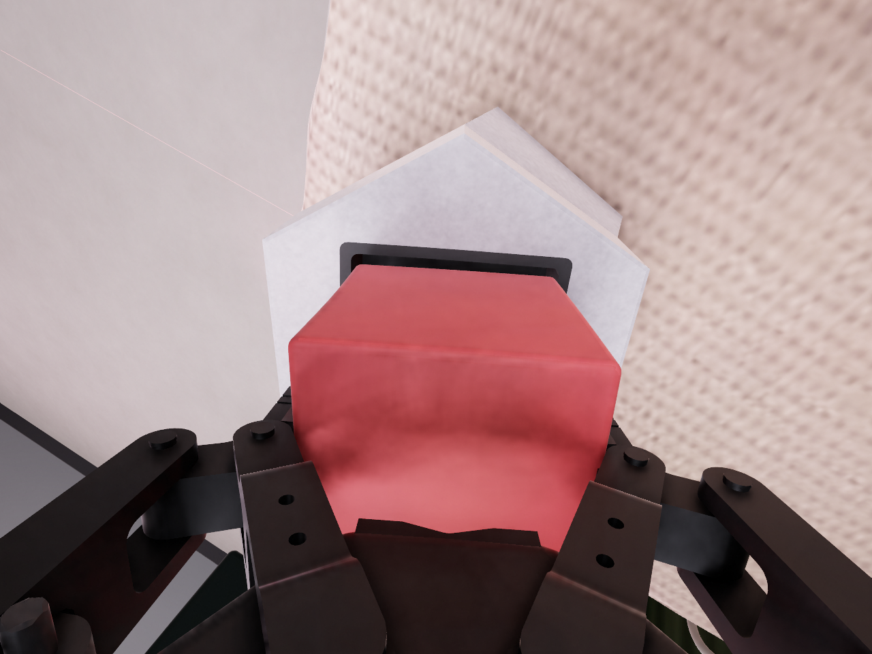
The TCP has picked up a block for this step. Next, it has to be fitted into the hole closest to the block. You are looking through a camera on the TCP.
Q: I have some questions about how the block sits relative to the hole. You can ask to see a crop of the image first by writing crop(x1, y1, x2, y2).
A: crop(200, 150, 640, 590)
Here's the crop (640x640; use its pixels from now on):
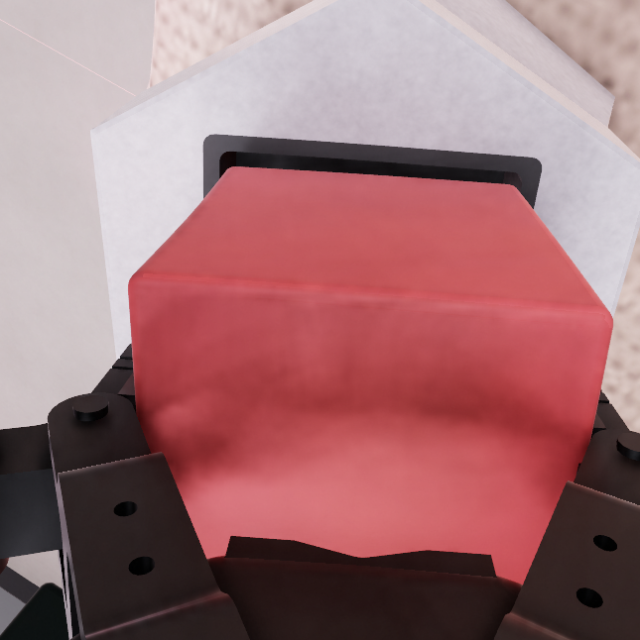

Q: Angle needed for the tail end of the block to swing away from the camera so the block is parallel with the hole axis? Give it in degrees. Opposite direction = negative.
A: +6

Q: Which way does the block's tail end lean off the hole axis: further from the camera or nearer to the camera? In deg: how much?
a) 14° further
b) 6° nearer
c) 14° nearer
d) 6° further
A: b

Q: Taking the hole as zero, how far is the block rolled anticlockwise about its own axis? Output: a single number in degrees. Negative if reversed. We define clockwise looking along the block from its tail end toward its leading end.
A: 0

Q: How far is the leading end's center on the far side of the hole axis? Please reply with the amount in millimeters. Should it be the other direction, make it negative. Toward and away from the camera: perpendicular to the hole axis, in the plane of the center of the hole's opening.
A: -1.8

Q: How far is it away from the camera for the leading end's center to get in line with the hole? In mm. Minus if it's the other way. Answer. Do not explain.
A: +1.8

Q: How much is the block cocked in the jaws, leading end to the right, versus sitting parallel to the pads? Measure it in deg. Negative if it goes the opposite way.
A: 0

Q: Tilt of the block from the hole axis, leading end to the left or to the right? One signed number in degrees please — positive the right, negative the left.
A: -1

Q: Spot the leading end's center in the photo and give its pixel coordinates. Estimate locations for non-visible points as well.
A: [360, 306]

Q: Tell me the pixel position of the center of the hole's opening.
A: [358, 293]

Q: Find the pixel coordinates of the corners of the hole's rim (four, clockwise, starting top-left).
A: [216, 149], [524, 172], [476, 414], [223, 392]

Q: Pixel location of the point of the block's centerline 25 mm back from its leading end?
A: [358, 353]

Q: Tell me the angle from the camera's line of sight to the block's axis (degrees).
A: 25

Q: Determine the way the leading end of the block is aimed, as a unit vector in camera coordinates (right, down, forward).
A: [0.04, -0.36, 0.93]

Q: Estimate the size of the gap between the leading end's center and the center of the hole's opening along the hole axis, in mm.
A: 9.5

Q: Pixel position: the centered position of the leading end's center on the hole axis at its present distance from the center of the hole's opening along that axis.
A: [357, 311]

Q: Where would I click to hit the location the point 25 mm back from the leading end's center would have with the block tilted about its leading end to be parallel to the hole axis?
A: [356, 363]

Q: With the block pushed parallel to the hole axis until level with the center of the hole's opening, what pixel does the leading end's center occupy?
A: [361, 288]

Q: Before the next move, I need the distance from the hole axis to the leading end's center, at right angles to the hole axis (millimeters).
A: 1.9
